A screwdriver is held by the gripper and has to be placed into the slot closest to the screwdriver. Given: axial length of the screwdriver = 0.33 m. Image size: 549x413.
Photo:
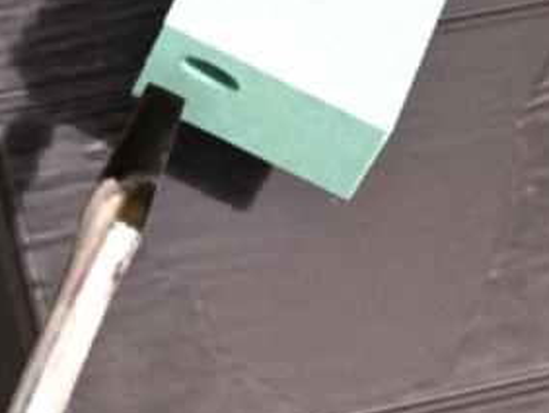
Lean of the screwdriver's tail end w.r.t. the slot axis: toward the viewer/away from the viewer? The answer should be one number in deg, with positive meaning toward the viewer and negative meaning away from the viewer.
-6.0
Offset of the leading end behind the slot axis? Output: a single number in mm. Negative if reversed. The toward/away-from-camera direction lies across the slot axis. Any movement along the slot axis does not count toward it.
+4.0
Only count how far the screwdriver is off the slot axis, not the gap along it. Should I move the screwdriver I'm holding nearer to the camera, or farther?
I should move it nearer.
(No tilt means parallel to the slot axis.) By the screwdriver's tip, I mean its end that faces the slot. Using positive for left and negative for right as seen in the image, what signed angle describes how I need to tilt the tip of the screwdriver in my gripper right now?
-3.2°
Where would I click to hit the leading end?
(167, 91)
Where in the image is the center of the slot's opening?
(208, 73)
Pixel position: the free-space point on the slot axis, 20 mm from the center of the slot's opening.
(160, 175)
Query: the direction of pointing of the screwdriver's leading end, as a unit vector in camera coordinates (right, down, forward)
[0.33, -0.77, 0.55]
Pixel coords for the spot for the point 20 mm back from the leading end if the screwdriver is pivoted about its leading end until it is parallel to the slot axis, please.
(117, 192)
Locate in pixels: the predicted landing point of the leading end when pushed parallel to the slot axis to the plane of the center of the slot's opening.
(174, 76)
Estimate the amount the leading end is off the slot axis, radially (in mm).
5.9
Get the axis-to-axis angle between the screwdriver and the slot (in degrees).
6.8
